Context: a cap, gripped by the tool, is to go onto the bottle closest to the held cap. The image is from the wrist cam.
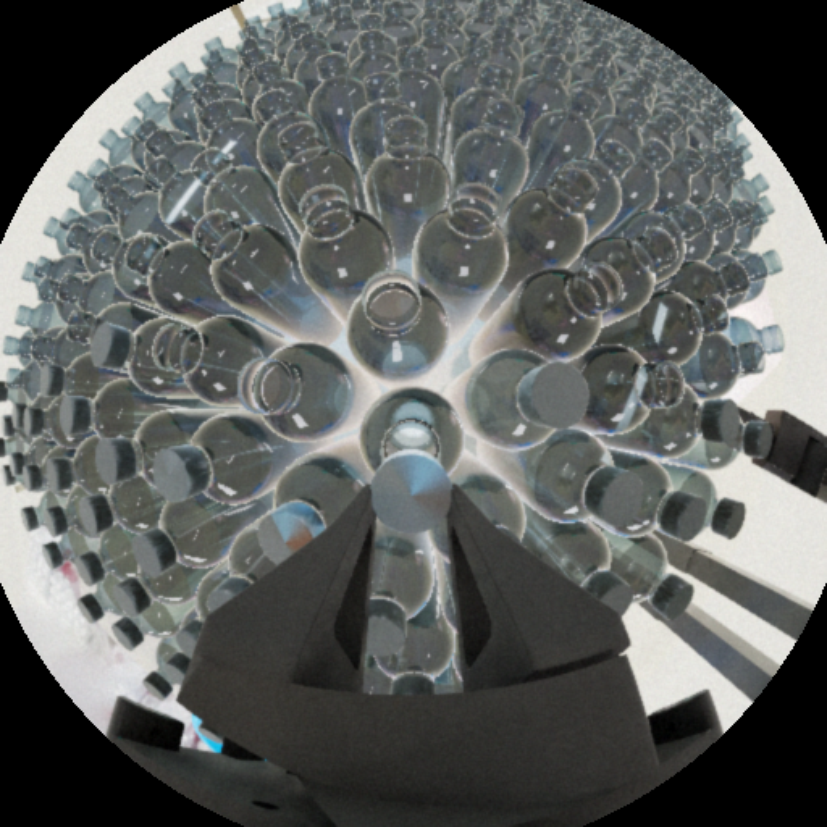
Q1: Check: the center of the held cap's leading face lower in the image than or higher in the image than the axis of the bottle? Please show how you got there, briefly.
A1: Leading end at x=411, y=484, bottle at x=410, y=453
Gap along the axis ≈ 4.6 mm
Pushed straight on, it lands at x=411, y=482
Its miss has a component of 28.7 px toward the bottom of the picture
Scale that way ≈ 2.46 px/mm
Offset = 28.7 / 2.46 = 11.7 mm
Answer: Lower
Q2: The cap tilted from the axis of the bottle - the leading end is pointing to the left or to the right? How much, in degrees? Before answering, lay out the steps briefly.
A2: Leading end at x=411, y=484
10 mm back along its center line: x=411, y=490
If it were straight, that would be at x=410, y=491
The difference has a component of 0.3 px to the right
At about 2.83 px/mm, that's 0.3 / 2.83 = 0.1 mm
Its tail end leans asin(0.1 / 10) = 1° that way, so its leading end points to the left
Answer: Left, 1°
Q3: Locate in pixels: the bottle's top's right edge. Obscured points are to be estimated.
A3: x=441, y=453
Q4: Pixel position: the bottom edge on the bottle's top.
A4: x=410, y=483
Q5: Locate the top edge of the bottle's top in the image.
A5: x=410, y=422
